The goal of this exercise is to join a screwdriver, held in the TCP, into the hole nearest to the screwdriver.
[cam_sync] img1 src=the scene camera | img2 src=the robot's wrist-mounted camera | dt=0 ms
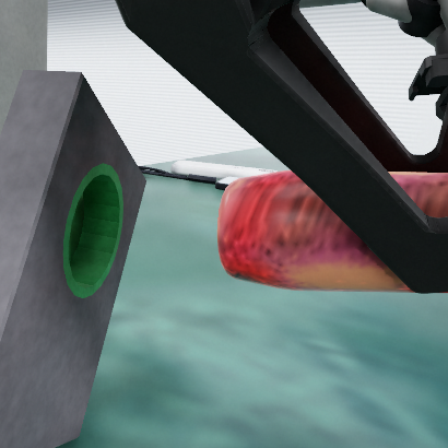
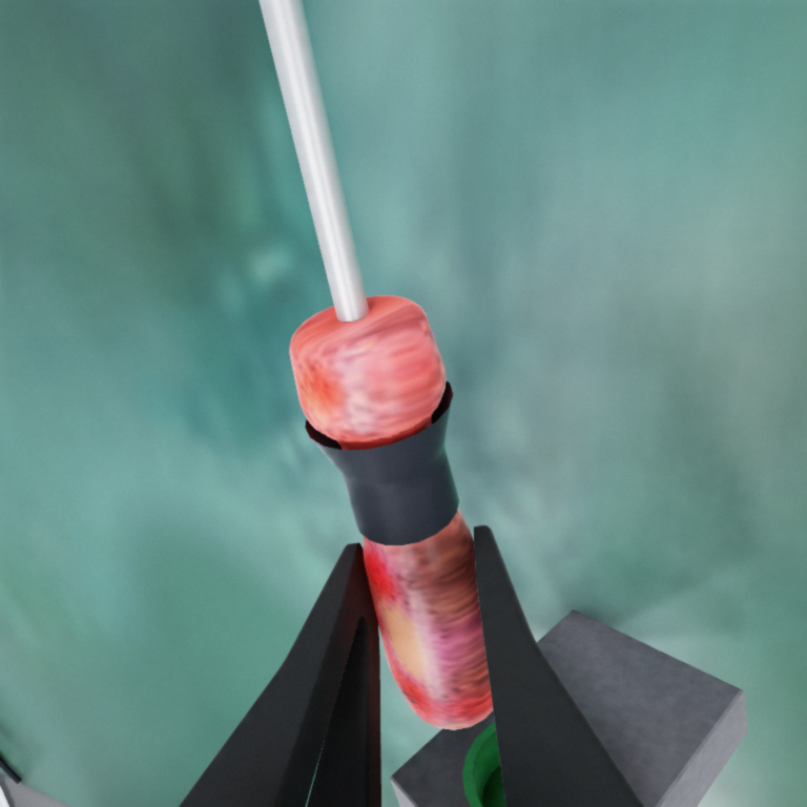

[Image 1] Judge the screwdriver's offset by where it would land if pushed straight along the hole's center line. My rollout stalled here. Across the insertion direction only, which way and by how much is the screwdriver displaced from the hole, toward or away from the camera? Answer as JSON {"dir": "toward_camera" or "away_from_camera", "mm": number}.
{"dir": "away_from_camera", "mm": 10.5}
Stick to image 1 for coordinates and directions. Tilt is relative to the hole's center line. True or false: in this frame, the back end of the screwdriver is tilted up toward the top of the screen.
True
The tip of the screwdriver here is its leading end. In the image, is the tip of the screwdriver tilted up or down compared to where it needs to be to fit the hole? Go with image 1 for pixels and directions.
down
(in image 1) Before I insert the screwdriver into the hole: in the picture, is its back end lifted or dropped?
Lifted
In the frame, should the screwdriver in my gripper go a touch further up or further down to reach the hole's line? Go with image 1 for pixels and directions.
down
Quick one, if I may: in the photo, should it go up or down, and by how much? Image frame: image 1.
Down, 6.9 mm
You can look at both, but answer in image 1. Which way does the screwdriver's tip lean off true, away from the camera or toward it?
Away
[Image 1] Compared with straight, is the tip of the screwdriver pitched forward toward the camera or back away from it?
The tip is pitched back away from the camera.
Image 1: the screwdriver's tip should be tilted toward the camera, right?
yes
